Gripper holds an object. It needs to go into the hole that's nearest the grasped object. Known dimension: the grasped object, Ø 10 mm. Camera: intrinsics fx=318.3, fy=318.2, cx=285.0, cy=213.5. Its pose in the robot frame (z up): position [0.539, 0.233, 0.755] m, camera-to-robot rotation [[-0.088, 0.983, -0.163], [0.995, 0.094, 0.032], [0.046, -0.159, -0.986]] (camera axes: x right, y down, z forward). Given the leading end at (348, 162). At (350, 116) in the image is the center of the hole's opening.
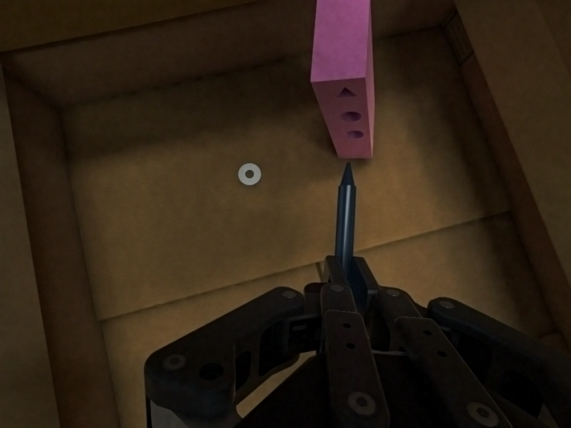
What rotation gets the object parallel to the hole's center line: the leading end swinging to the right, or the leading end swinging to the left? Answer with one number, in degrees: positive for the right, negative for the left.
0

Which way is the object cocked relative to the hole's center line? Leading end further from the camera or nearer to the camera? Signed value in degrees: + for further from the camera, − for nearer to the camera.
0

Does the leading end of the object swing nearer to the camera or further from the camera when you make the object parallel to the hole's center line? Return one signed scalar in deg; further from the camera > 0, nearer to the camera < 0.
0

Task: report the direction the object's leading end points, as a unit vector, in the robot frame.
[-1.00, -0.01, -0.01]

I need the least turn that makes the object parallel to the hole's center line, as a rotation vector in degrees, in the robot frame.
[0, 0, 0]

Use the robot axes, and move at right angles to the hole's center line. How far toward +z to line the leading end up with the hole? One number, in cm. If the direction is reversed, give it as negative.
-0.43

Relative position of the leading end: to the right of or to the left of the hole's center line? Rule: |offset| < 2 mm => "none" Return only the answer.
none

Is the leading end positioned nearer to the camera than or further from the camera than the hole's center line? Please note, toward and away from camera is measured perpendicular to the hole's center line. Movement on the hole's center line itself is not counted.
Nearer
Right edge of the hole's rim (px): (361, 116)
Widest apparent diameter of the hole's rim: 22 px
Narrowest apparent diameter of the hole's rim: 10 px
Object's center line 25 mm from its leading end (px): (346, 205)
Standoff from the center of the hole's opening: 2.99 cm
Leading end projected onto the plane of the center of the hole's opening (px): (351, 113)
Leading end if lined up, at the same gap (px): (348, 164)
